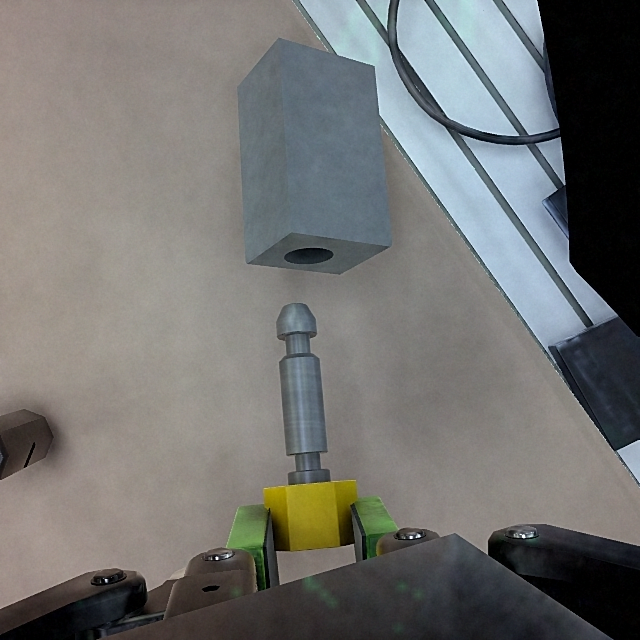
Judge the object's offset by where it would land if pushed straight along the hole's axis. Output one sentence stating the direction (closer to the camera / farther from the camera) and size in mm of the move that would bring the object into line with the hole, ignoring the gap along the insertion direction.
Move it 2 mm farther from the camera.
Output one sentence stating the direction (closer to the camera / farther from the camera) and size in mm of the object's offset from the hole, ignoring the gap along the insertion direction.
The object is 2 mm closer to the camera.
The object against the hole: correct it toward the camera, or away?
away
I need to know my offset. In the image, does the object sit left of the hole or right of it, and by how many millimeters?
Left of it, 4 mm
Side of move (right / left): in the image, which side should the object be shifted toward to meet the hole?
Right
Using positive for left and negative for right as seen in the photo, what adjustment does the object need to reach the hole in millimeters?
-4 mm
